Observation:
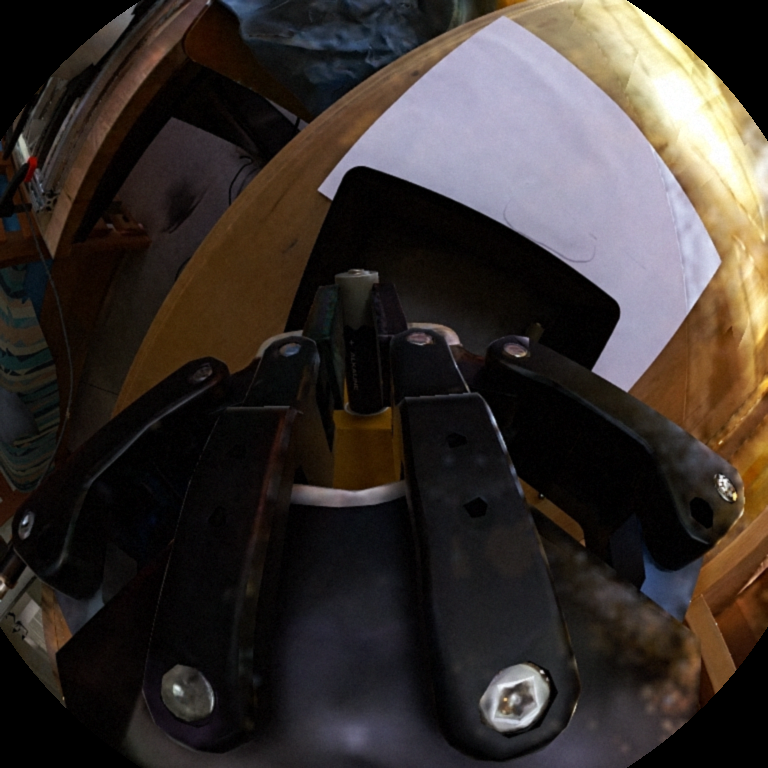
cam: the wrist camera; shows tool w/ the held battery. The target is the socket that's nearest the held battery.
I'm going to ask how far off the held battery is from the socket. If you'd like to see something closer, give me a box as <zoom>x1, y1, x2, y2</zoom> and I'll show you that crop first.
<zoom>240, 280, 480, 520</zoom>
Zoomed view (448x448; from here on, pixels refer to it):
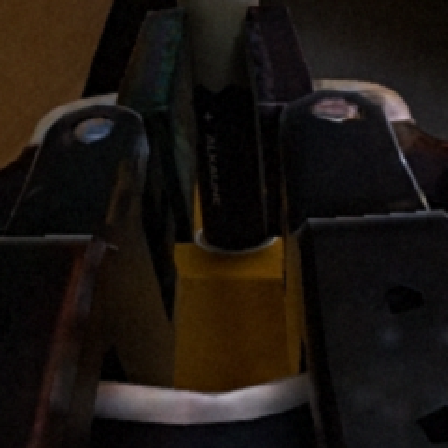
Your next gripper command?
Tilt the held battery's tail end 4.9° to the far side, pivoting on its leading end. Move the held battery 5 mm to the far side. Then slide it straight in.
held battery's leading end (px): [237, 233]
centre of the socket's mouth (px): [237, 234]
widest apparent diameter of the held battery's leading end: 69 px
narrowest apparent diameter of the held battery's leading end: 35 px
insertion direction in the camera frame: [0.05, 0.93, 0.37]
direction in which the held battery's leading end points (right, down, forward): [0.05, 0.89, 0.45]
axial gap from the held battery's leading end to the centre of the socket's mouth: 3 mm
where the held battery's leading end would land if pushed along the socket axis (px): [238, 244]
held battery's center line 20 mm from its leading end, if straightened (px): [229, 138]
